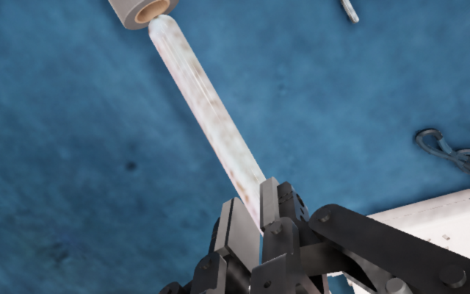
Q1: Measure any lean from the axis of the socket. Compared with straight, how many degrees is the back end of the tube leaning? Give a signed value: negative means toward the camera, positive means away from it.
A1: -4°
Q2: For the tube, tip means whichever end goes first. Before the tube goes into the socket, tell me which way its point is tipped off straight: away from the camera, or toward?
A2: Away
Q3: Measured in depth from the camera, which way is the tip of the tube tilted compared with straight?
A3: Away from the camera
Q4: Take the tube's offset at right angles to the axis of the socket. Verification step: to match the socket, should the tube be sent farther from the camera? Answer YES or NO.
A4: NO
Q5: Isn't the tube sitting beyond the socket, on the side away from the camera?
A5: Yes
